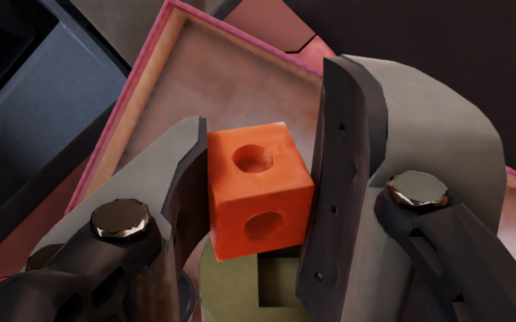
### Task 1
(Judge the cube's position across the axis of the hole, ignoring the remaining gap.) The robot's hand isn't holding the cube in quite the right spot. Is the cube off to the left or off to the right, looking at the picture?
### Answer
It's off to the left.

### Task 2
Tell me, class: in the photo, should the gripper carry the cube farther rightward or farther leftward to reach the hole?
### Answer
It should carry it farther rightward.

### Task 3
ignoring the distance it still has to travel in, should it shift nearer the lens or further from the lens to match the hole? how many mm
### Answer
further from the lens, 7.5 mm

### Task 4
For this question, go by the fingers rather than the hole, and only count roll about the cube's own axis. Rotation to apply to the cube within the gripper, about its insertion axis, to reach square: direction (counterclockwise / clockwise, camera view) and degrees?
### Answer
clockwise, 15°

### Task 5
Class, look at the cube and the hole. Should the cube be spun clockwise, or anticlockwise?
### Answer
clockwise

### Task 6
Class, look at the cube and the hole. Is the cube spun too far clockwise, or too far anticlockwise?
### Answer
anticlockwise
